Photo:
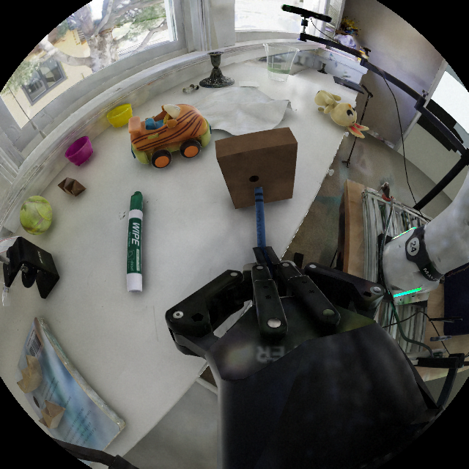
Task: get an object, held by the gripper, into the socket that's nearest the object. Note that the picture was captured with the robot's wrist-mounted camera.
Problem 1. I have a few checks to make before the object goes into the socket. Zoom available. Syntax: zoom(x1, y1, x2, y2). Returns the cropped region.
zoom(220, 140, 320, 240)
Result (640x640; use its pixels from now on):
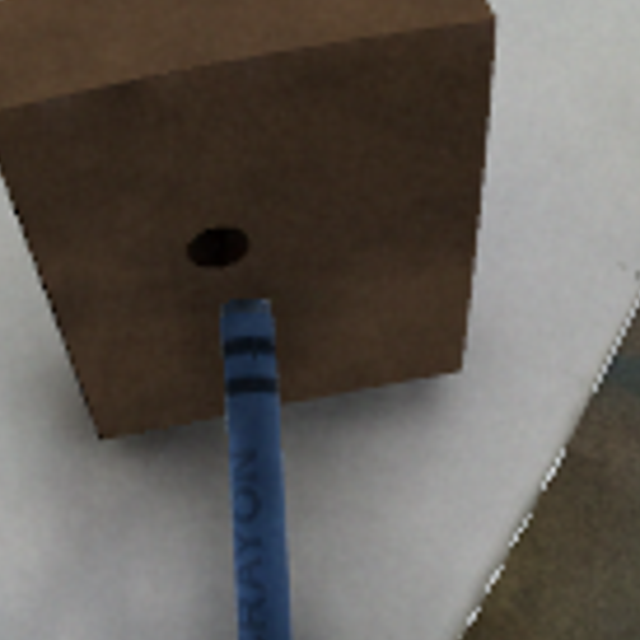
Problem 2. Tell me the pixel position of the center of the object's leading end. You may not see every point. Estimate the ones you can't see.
(245, 303)
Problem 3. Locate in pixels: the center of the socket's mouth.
(218, 248)
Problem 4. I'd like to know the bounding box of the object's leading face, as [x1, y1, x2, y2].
[220, 296, 270, 310]
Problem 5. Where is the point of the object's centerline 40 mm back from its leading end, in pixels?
(261, 573)
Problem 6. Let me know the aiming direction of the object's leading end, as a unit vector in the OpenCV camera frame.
[-0.04, -1.00, 0.04]
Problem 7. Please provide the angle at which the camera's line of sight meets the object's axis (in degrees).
74 degrees
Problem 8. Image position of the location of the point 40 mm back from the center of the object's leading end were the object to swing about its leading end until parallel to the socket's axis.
(300, 541)
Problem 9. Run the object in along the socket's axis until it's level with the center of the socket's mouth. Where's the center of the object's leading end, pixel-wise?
(239, 277)
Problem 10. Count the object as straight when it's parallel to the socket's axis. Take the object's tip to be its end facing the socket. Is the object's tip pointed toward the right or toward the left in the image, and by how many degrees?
Toward the right, 9°
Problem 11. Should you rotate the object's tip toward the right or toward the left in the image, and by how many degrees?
Toward the left, 9°
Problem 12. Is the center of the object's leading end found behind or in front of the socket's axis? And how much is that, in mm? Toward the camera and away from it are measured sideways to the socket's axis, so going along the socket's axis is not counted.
behind, 8 mm
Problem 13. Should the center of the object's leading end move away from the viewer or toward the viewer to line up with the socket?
toward
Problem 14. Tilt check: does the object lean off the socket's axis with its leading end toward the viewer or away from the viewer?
toward
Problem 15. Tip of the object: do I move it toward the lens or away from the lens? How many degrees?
Away from the lens, 21°
